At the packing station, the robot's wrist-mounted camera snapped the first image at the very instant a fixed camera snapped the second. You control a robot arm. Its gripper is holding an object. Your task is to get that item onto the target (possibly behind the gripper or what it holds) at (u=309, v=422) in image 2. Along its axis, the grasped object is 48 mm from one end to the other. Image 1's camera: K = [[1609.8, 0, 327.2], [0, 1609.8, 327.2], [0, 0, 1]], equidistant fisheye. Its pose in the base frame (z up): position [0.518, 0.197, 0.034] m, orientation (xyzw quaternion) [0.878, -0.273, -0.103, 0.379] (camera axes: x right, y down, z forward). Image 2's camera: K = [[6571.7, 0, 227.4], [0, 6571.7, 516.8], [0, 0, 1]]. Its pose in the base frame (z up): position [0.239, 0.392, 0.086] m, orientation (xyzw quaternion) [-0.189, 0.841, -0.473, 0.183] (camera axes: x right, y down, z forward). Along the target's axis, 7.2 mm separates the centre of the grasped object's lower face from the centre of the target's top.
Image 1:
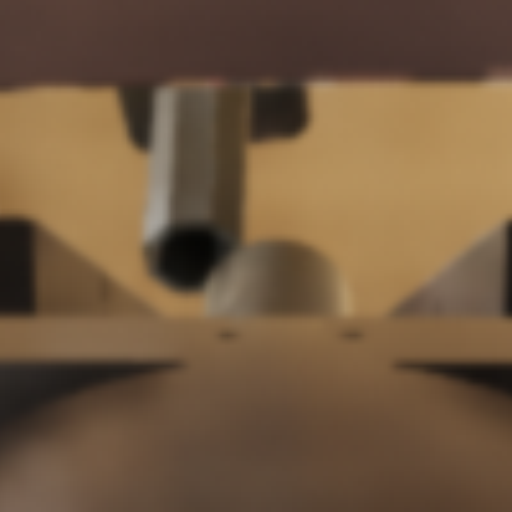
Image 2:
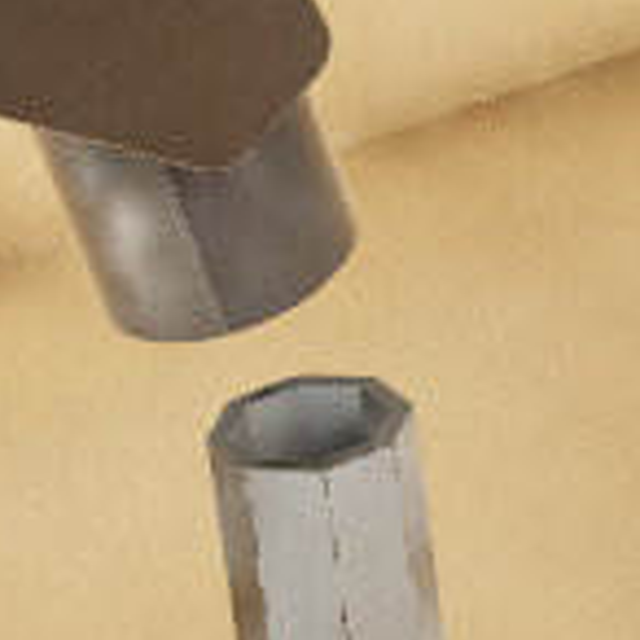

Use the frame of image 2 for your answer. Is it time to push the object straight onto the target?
No. Tilt the object's rear end 11° right and 5° away from the camera, pivoting on its leading end. Move the object 4 mm right and 9 mm towards the camera. Then guide it straight on.
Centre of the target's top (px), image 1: (194, 258)
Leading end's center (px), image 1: (277, 301)
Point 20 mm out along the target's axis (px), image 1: (188, 381)
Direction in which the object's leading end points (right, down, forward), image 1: [-0.02, -0.56, 0.83]
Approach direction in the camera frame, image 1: [-0.03, -0.72, 0.69]
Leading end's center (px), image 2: (228, 259)
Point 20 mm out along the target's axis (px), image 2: (268, 132)
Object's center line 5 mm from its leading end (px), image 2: (203, 195)
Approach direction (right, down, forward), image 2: [0.13, 0.86, 0.49]
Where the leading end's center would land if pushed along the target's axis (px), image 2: (243, 361)
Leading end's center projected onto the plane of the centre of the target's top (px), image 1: (276, 259)
